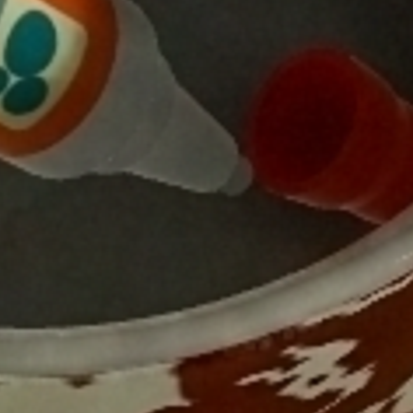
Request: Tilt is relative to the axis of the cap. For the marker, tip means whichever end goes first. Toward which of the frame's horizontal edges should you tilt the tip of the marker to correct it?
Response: Toward the top edge

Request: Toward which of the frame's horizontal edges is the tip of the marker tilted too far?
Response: Toward the bottom edge

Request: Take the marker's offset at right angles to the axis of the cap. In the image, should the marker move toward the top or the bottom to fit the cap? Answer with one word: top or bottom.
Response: top

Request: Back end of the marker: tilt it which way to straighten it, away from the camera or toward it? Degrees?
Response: Away from the camera, 8°

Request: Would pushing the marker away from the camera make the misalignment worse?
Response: No
